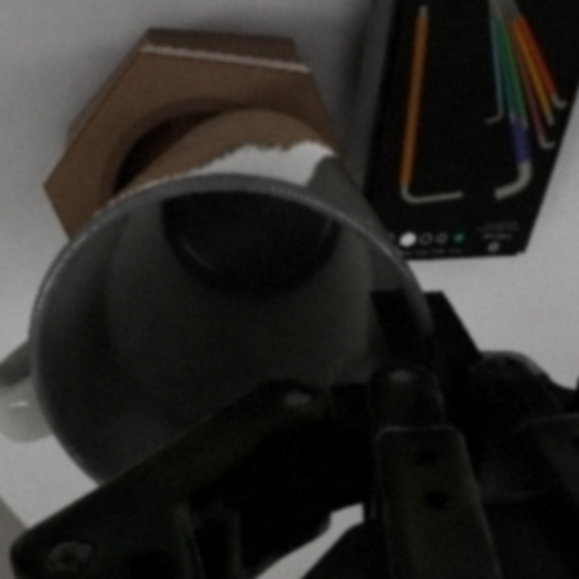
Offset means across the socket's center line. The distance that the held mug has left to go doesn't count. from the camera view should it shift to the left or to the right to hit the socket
to the left

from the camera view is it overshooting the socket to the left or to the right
to the right

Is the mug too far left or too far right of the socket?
right

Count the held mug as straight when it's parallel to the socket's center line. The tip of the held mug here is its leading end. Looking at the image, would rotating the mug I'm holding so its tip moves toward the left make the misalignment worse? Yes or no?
No

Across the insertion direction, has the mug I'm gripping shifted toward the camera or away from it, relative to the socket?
It has shifted toward the camera.

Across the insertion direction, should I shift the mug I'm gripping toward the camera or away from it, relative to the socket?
I should shift it away from the camera.
